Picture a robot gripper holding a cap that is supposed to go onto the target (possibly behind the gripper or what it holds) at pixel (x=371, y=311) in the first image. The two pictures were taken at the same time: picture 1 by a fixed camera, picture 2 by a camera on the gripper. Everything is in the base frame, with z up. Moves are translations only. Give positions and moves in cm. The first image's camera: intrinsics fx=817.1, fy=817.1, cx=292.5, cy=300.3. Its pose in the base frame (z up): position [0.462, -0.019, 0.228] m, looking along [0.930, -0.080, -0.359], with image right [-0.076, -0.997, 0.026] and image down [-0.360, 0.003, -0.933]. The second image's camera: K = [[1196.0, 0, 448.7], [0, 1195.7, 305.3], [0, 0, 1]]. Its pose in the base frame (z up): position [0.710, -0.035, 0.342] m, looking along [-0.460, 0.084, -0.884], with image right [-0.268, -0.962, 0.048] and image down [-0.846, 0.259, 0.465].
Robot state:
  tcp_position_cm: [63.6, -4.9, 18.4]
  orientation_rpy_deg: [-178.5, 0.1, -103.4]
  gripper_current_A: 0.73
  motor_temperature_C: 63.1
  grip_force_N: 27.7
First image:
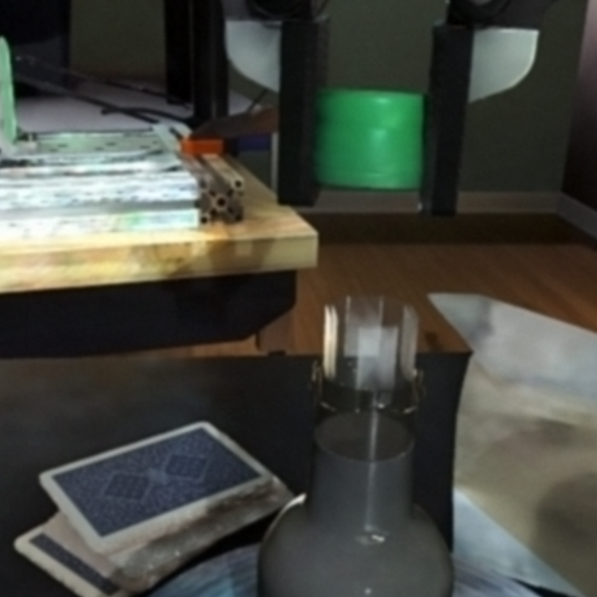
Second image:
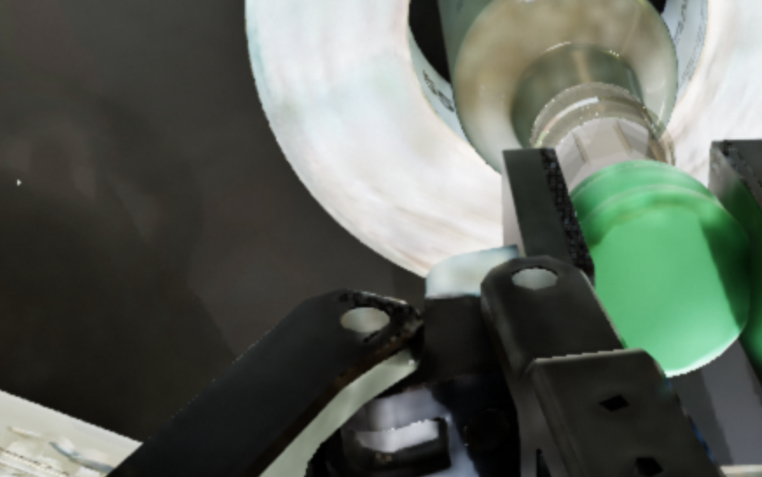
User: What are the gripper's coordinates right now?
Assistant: [63.6, -4.9, 18.4]
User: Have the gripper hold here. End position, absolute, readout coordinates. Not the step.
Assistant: [63.6, -4.9, 18.4]
